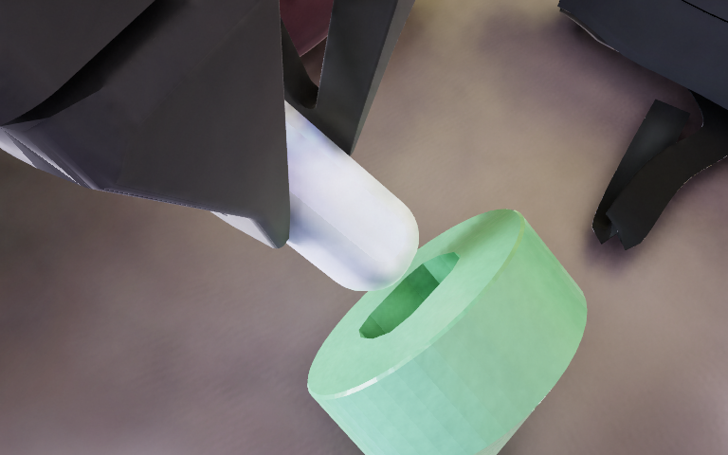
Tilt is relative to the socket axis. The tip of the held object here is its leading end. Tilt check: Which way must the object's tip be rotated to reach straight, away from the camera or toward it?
The tip must be rotated 7° toward the camera.

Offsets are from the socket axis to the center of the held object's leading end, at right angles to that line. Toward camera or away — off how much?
2.4 mm away from the camera.

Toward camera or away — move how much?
2.4 mm toward the camera.

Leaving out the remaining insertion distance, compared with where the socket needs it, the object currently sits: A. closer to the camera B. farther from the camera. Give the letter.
B

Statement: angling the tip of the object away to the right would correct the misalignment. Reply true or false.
false

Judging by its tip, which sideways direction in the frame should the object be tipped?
Left

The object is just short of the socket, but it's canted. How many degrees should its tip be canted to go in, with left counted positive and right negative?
+10°

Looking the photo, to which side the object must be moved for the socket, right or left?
Left
